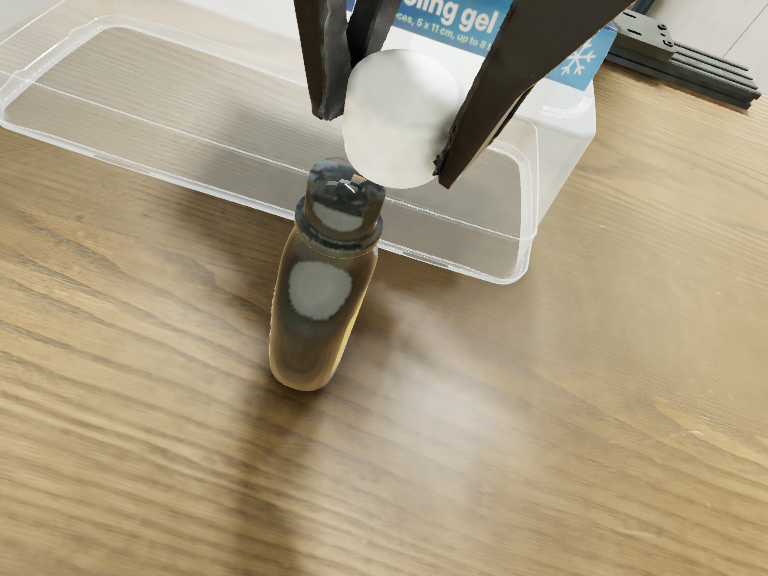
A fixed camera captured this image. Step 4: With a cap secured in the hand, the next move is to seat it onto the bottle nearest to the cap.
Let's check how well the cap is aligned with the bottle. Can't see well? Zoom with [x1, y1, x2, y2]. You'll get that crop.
[270, 50, 490, 270]
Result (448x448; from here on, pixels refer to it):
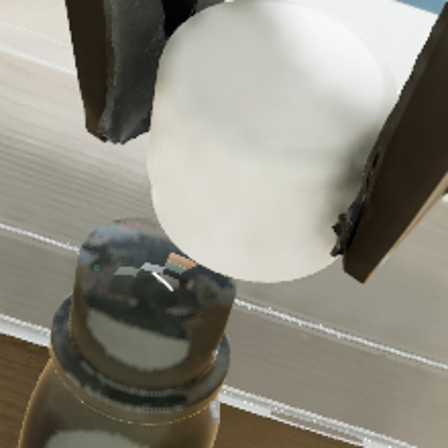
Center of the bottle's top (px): (158, 271)
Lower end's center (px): (256, 200)
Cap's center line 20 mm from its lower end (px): (279, 81)
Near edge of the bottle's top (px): (141, 327)
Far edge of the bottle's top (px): (174, 221)
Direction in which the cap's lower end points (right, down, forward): [-0.12, 0.45, 0.88]
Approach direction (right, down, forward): [-0.23, 0.56, 0.80]
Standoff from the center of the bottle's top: 15.8 mm
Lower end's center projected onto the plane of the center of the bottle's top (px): (230, 283)
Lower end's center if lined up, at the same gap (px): (178, 186)
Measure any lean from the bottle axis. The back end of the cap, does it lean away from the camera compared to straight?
No
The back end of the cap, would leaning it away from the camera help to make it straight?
Yes
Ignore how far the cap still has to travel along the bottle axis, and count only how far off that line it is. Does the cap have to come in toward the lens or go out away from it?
in
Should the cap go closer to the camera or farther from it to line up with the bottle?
Closer
